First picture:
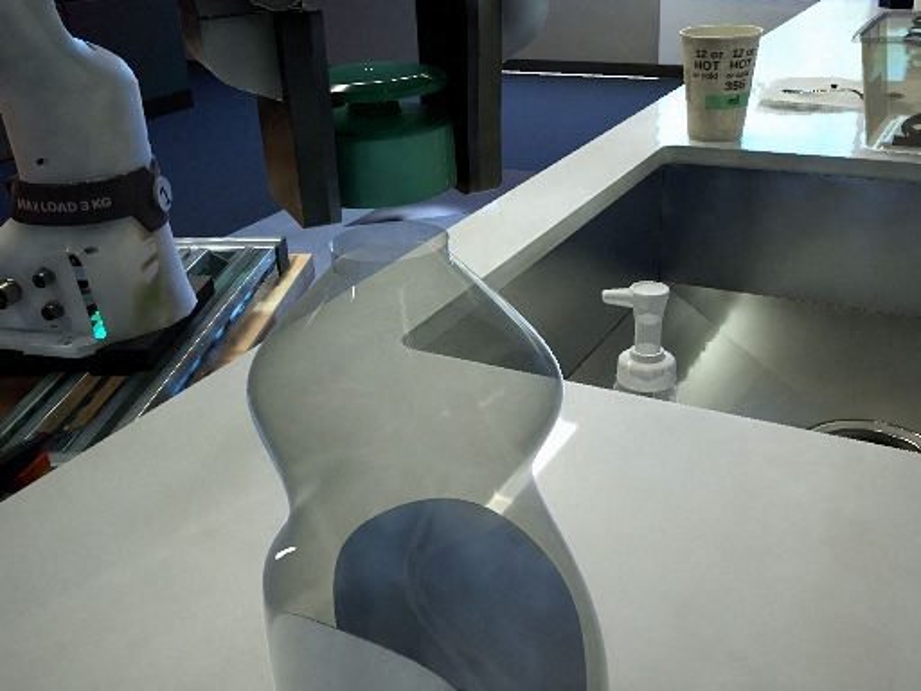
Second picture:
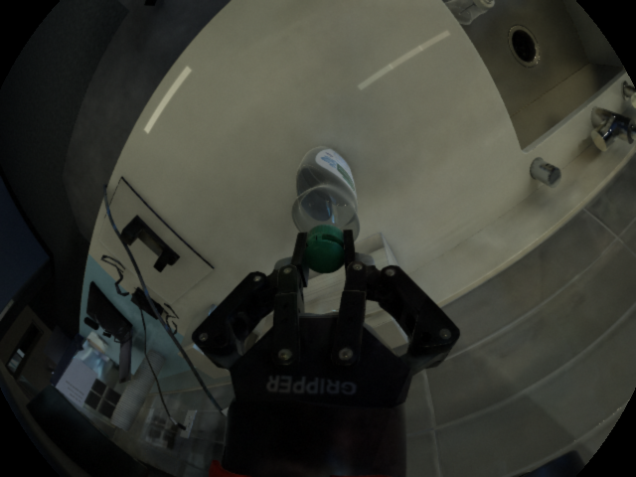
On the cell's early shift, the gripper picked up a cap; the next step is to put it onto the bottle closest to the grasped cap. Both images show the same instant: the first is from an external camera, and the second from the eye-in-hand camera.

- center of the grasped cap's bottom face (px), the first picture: (380, 185)
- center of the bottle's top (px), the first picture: (391, 260)
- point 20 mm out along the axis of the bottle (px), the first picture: (382, 160)
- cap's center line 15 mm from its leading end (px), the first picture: (373, 107)
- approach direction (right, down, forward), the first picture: [0.06, 0.90, 0.43]
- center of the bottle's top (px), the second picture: (325, 237)
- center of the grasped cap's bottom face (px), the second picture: (325, 241)
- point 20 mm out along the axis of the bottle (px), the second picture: (324, 252)
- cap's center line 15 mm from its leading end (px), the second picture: (324, 253)
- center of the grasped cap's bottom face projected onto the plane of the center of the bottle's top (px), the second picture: (326, 231)
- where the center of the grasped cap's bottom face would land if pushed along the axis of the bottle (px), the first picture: (387, 251)
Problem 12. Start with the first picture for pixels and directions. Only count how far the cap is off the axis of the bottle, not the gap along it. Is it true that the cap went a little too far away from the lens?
Yes
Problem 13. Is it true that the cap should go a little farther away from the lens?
No
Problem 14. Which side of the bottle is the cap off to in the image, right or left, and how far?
Left, 1 mm
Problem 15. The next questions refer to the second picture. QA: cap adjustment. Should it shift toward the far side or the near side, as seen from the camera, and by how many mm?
Far side, 6 mm
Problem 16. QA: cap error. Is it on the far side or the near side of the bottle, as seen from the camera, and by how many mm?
Near side, 6 mm
